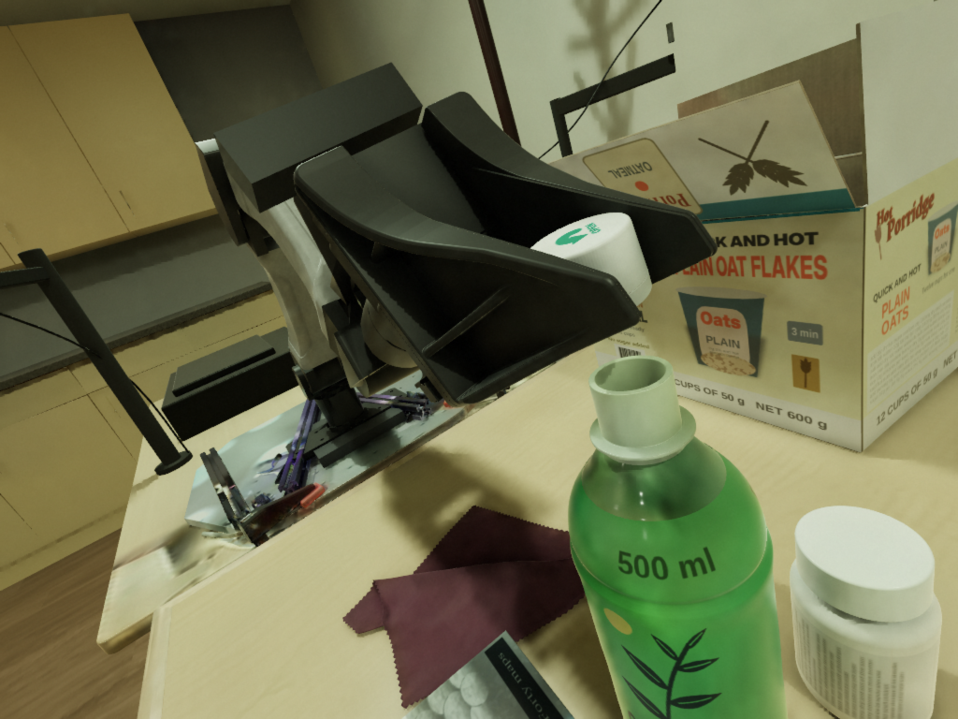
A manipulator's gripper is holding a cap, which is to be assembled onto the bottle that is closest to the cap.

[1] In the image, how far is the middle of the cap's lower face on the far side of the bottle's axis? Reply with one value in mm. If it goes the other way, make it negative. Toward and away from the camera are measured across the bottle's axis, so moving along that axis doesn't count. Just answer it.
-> 0.3

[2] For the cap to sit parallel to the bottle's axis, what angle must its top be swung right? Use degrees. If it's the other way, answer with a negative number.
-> 5

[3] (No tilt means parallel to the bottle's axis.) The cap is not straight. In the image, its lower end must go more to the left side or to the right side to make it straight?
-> left

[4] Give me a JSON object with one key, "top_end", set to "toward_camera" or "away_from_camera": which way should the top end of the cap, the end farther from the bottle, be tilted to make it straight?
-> {"top_end": "away_from_camera"}

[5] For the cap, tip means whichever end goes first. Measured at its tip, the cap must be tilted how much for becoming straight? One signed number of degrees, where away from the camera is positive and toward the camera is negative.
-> -7°
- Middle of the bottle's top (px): (629, 373)
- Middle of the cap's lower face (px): (597, 300)
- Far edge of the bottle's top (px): (624, 356)
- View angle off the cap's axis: 65°
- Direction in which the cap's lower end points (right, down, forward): [0.41, 0.80, 0.43]
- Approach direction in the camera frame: [0.30, 0.89, 0.35]
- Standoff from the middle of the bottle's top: 25.4 mm
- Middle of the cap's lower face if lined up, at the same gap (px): (612, 296)
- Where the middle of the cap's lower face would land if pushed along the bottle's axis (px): (614, 375)
